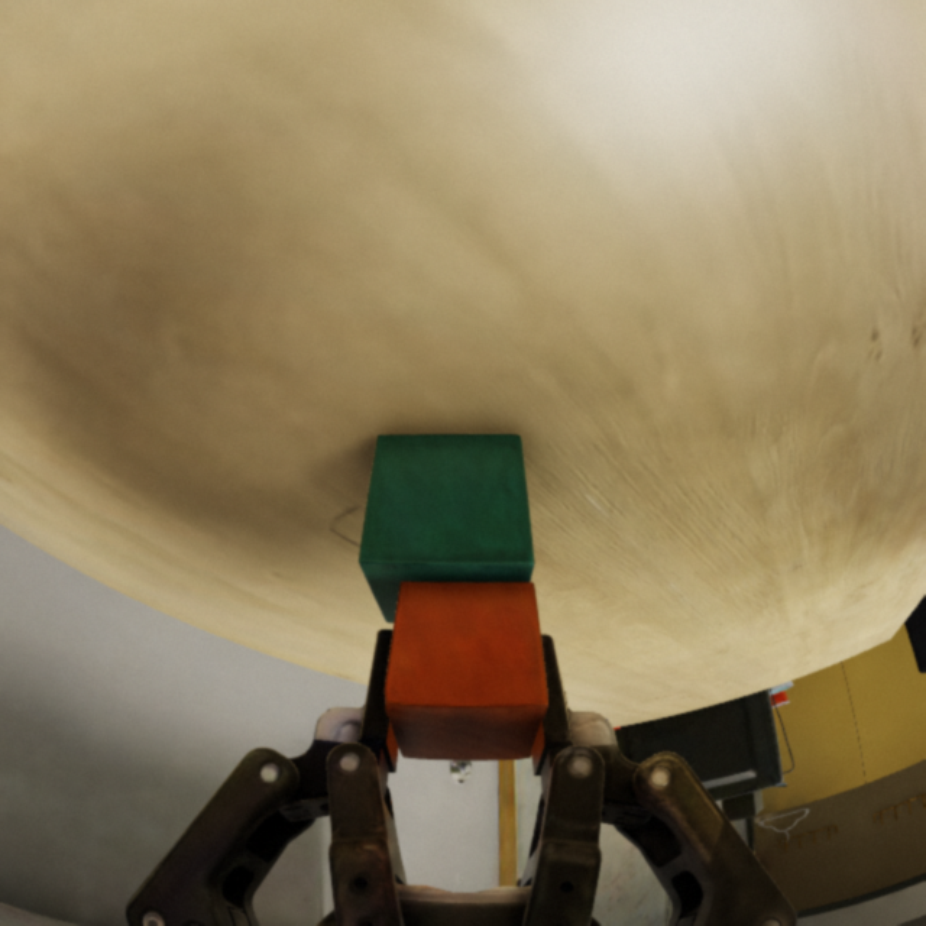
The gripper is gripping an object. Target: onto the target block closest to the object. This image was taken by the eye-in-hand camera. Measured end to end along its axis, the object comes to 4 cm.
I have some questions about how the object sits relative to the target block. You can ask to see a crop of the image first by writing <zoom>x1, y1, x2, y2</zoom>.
<zoom>260, 400, 670, 810</zoom>
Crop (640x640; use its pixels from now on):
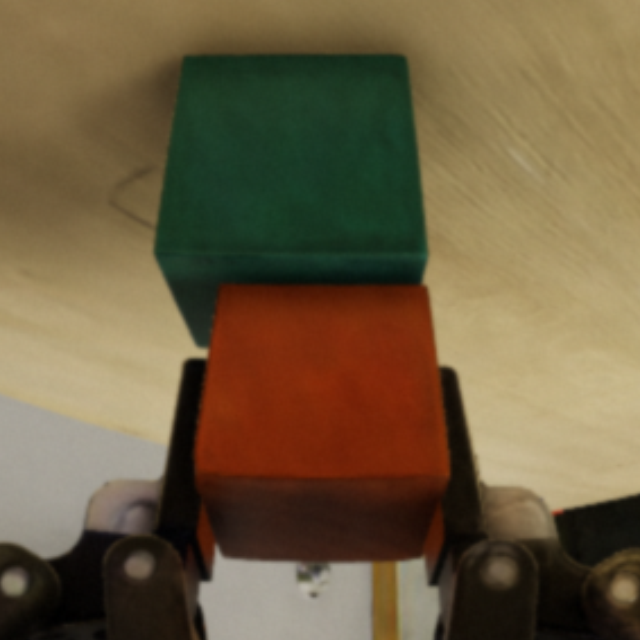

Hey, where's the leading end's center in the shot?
[323, 347]

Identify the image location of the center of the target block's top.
[295, 313]

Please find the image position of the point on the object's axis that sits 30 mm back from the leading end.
[322, 478]

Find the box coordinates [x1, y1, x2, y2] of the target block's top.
[150, 256, 431, 352]

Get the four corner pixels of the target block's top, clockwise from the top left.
[150, 256], [431, 257], [405, 352], [195, 350]

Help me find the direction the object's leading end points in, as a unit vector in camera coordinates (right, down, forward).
[0.02, -0.54, 0.84]

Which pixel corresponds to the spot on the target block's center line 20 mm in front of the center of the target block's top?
[293, 405]

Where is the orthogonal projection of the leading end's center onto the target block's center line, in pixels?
[294, 347]

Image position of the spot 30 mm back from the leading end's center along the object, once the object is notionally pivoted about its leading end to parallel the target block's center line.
[322, 492]

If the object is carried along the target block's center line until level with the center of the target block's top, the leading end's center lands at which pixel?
[324, 313]

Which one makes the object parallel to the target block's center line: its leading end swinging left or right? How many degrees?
Left, 1 degree

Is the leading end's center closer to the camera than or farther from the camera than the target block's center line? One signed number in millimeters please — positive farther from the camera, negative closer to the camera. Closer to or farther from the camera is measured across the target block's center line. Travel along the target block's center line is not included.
-0.4

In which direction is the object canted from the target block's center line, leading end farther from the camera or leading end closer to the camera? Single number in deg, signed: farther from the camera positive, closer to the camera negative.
17

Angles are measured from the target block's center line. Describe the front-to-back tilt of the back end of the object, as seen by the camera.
Leaning toward the camera

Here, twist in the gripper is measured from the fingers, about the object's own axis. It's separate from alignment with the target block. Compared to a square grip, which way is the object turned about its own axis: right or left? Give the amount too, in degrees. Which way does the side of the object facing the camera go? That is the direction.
Left, 1 degree

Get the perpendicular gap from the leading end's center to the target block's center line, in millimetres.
5.9 mm
